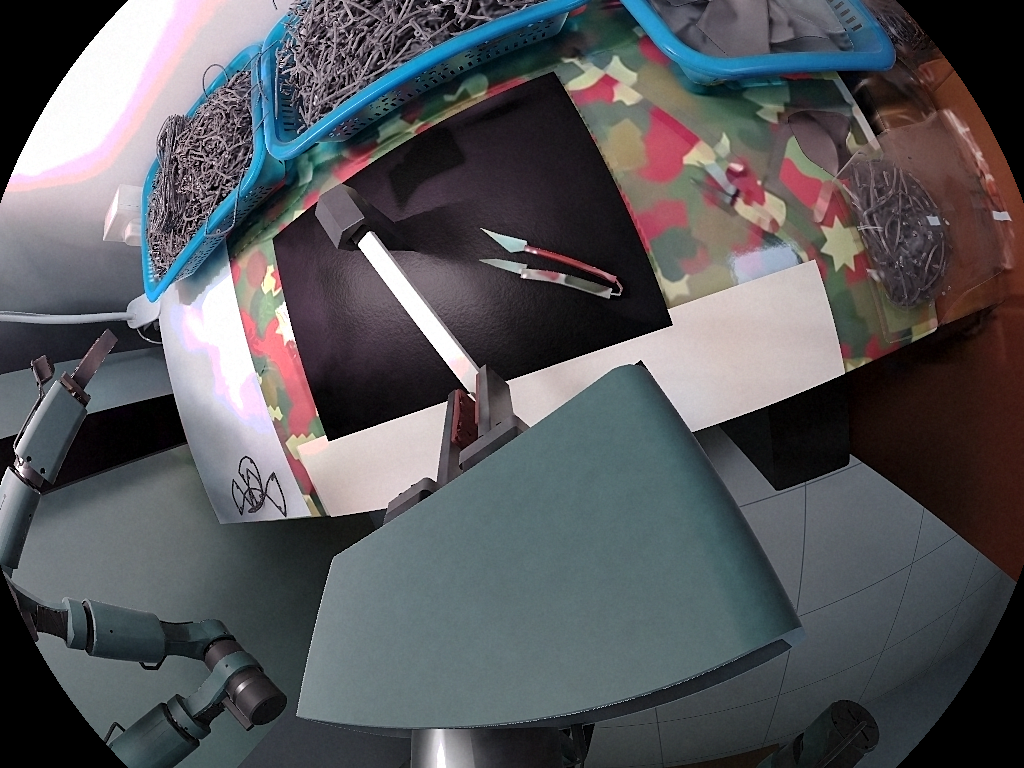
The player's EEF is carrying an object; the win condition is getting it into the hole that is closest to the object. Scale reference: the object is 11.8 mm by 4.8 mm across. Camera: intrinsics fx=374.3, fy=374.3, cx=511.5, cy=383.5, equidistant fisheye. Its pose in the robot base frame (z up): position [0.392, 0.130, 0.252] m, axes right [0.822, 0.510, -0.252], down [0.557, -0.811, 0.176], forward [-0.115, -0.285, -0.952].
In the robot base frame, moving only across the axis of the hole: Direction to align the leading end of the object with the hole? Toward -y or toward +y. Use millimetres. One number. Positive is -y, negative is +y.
+3.0

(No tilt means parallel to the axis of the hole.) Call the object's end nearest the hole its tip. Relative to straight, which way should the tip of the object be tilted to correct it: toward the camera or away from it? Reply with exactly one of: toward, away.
away

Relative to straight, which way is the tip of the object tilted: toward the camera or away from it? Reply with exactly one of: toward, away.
toward

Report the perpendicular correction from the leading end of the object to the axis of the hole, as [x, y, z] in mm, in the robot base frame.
[-1.1, -3.0, -0.8]

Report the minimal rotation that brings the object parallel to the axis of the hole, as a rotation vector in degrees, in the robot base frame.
[-1, -3, 0]

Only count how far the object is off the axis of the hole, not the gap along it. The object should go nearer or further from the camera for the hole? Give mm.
Further, 2.0 mm.

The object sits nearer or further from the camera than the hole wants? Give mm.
Nearer, 2.0 mm.

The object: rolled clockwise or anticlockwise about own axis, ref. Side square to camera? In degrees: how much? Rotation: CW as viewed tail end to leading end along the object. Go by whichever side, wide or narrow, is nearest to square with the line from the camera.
Anticlockwise, 25°
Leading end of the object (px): (365,237)
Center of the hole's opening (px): (358,235)
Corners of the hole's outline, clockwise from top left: (362,223), (371,226), (354,246), (344,244)
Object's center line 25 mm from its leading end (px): (387,268)
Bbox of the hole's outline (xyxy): [344, 223, 371, 246]
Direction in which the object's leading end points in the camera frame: [-0.62, -0.79, -0.04]
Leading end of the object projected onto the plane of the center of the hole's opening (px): (360,231)
